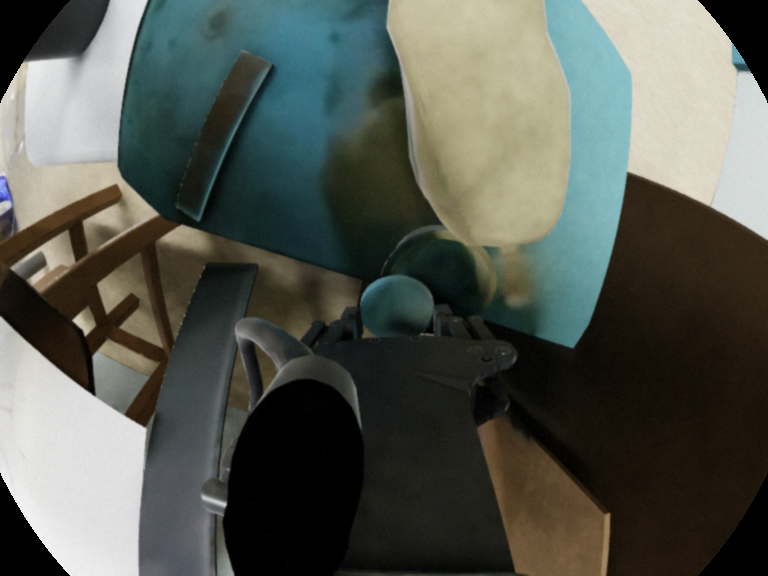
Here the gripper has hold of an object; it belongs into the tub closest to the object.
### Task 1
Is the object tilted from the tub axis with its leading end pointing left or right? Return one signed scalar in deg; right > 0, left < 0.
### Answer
-1
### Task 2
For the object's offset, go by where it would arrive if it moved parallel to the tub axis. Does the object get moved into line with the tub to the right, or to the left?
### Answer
right
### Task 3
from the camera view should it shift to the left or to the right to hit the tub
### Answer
to the right
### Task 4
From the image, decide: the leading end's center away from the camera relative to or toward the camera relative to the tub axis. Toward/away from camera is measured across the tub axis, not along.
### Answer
Away
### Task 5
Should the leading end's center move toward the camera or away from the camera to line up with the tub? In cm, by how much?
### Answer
Toward, 0.62 cm
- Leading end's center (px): (397, 304)
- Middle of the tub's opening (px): (439, 288)
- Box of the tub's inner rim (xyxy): [386, 239, 490, 329]
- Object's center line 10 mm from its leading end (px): (397, 314)
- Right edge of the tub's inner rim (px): (490, 283)
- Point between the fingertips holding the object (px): (397, 317)
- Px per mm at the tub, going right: 1.6
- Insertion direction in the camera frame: [0.05, -0.52, 0.85]
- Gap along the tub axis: 0.41 cm
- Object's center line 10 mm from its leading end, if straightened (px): (396, 314)
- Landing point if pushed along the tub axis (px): (397, 300)
